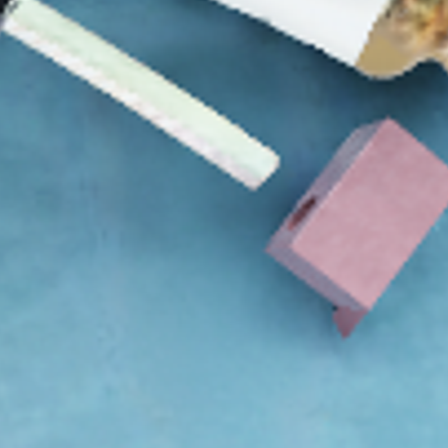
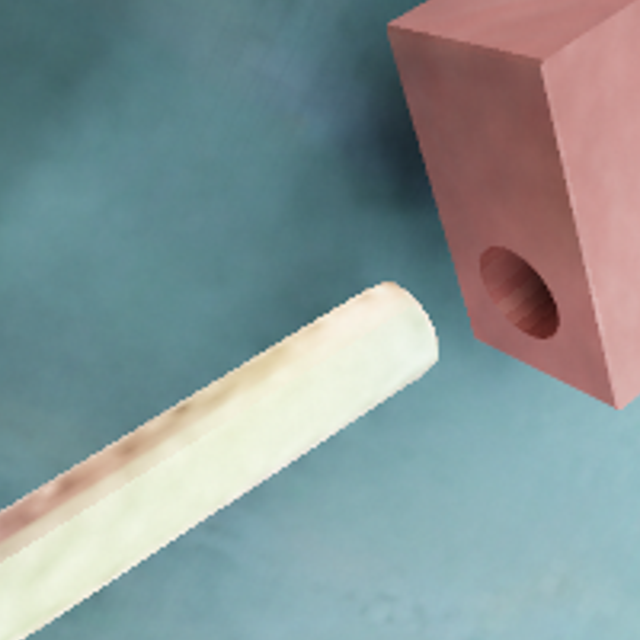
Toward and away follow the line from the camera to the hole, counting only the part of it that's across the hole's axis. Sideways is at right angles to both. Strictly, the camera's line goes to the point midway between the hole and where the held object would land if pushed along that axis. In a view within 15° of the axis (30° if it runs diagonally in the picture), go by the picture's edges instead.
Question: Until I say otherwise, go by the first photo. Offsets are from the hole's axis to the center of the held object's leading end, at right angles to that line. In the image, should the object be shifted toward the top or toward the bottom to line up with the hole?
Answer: Toward the bottom

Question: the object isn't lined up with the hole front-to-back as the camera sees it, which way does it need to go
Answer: forward, toward the camera

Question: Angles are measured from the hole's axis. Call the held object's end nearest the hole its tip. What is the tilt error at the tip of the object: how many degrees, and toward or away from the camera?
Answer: 6° toward the camera

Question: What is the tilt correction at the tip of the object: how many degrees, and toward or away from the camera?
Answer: 6° away from the camera

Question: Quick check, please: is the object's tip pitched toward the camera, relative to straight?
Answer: Yes
